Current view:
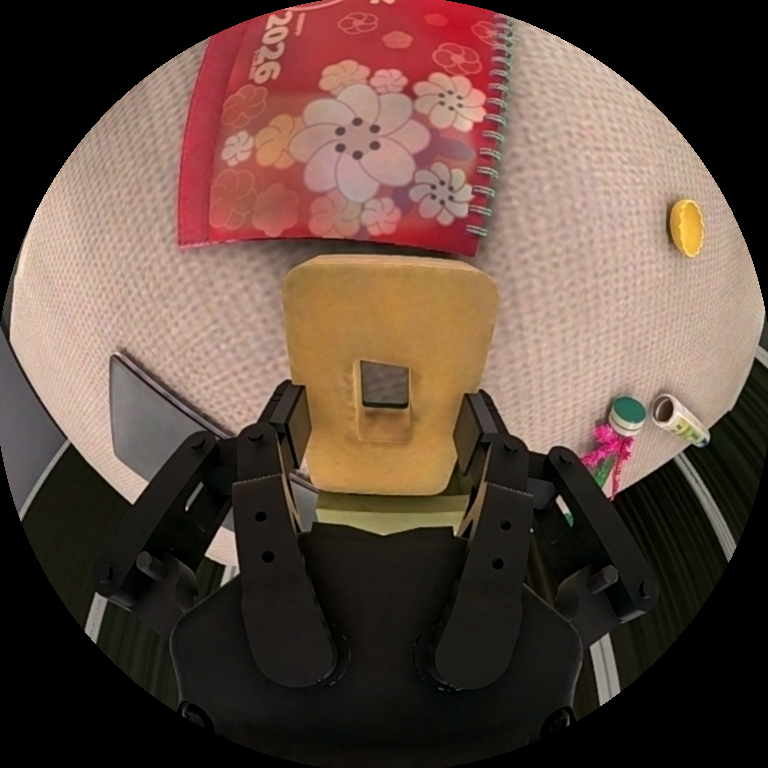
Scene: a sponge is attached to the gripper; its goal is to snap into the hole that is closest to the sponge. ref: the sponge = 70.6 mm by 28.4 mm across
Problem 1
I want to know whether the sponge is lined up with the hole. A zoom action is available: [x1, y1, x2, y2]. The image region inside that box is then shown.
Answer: [180, 220, 600, 640]
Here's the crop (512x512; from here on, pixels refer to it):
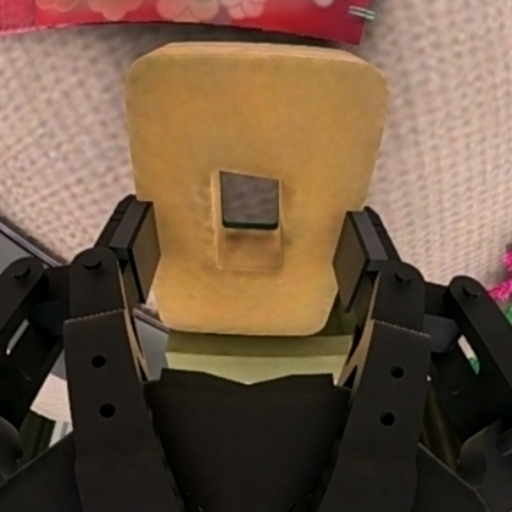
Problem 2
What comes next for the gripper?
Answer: Move the sponge 18.3 mm to the right and 5.1 mm further from the camera. Then guide it straight in.
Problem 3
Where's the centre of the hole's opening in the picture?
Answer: (282, 310)
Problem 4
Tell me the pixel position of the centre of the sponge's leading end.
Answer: (242, 310)
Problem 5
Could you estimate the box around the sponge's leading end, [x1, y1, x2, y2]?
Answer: [170, 284, 313, 336]
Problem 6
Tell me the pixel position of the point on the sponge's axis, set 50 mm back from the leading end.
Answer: (247, 225)
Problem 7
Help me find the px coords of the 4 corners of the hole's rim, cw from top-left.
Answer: (207, 282), (347, 286), (361, 334), (202, 334)
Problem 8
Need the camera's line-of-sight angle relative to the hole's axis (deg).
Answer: 37.7 degrees
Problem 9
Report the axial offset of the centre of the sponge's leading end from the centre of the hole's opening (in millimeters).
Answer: 1.0 mm
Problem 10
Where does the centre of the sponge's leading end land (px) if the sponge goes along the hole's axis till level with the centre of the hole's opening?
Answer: (242, 311)
